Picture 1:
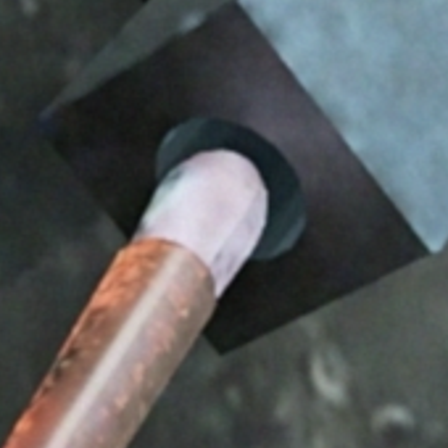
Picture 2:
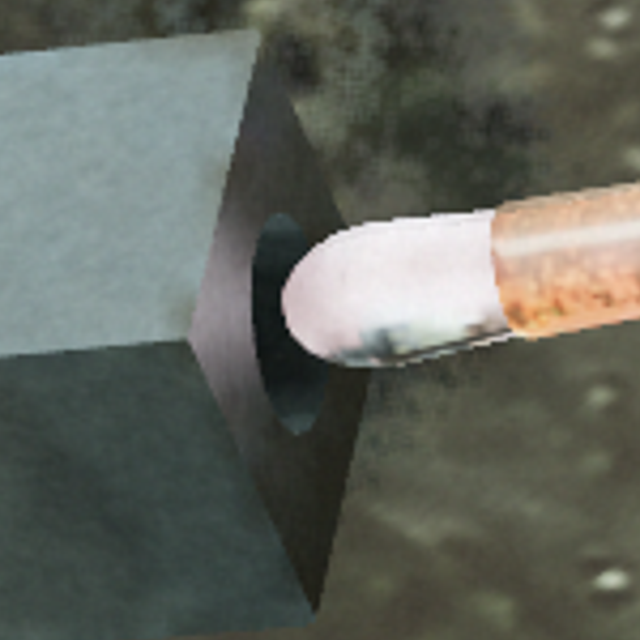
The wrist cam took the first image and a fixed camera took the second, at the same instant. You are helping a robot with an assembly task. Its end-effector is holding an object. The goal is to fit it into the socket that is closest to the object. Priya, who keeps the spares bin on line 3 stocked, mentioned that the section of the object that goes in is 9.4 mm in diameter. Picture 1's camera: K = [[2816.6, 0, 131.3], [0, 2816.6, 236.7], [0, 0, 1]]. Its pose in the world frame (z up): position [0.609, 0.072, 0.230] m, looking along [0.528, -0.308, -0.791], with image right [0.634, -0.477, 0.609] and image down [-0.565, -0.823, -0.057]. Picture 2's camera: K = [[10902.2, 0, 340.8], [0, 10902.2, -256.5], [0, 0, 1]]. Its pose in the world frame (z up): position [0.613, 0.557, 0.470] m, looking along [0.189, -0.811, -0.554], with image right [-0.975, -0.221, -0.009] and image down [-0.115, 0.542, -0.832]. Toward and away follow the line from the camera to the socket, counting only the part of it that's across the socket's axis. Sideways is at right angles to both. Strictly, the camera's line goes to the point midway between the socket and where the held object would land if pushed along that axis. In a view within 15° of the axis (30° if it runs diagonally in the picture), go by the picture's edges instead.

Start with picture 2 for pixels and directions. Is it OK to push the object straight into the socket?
No. Swing the object's back end 4° toward the bottom of the picture and 4° nearer to the camera, pivoting on its leading end. Shift the object 3.1 mm further from the camera. Then guide it straight in.
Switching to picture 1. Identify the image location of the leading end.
[235, 168]
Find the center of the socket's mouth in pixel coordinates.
[230, 189]
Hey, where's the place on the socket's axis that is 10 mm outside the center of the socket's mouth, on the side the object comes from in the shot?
[180, 250]
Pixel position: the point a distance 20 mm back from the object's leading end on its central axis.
[148, 311]
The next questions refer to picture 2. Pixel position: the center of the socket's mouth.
[289, 323]
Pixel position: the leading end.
[285, 311]
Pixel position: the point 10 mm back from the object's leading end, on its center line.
[429, 286]
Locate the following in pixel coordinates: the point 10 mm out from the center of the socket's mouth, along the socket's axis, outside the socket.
[432, 309]
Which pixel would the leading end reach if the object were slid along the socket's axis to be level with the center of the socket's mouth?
[272, 312]
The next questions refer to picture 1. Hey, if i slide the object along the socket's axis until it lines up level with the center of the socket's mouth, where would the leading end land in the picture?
[240, 163]
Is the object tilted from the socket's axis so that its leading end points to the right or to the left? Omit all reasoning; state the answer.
Left
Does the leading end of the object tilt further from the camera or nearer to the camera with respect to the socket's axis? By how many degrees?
1° nearer
